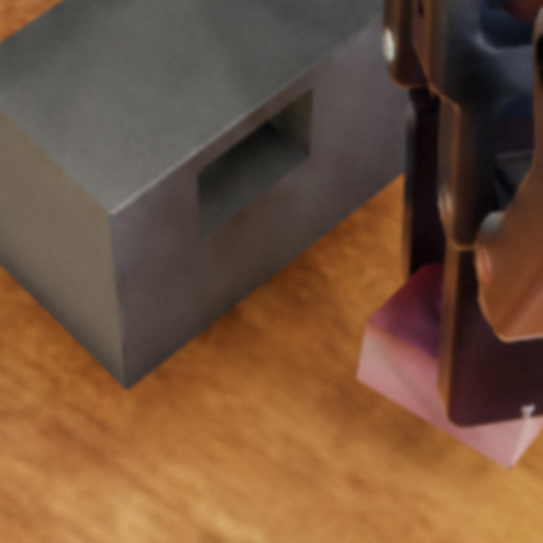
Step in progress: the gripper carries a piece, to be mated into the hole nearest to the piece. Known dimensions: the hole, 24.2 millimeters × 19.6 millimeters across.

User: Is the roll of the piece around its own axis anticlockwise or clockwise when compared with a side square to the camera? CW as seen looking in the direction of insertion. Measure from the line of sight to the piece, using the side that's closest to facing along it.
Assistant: clockwise
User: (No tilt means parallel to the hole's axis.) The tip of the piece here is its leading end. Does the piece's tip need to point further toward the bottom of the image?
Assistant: No
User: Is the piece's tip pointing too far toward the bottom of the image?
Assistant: Yes
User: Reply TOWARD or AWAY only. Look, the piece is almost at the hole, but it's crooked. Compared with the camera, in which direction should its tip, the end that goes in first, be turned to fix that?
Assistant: AWAY
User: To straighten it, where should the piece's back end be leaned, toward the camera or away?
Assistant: It should be leaned toward the camera.
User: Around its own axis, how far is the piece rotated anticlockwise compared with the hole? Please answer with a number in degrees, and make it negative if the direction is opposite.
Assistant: -1
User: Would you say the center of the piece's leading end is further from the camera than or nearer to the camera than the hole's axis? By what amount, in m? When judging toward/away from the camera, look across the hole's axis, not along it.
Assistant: nearer, 0.002 m
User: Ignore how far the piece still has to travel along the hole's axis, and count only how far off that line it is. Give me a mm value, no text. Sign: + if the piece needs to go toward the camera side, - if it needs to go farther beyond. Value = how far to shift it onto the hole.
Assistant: -2
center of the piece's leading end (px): (410, 300)
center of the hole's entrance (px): (255, 164)
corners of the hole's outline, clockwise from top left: (197, 172), (313, 86), (309, 157), (199, 241)
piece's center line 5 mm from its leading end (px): (436, 320)
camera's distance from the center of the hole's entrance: 32.2 cm
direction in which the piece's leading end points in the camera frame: [-0.77, -0.58, 0.28]
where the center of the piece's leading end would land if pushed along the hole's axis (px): (252, 158)
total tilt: 6°
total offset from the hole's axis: 0.002 m
